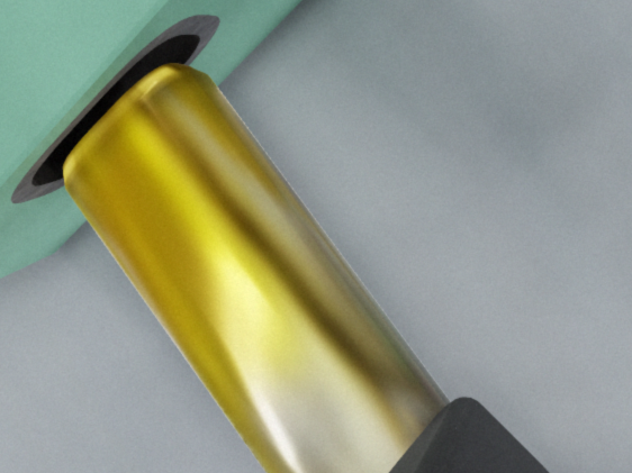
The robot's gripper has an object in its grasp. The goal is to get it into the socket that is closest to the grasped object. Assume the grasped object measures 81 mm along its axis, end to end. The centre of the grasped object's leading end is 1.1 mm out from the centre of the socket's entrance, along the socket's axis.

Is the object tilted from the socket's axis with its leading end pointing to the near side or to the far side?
far side
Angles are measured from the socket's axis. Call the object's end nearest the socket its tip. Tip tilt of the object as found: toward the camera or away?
As found, the tip is tilted 12° away from the camera.
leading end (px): (125, 117)
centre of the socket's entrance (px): (116, 111)
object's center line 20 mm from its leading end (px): (227, 258)
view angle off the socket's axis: 76°
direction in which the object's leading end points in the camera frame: [-0.59, -0.80, 0.10]
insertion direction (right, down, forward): [-0.66, -0.75, -0.12]
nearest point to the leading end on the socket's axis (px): (123, 119)
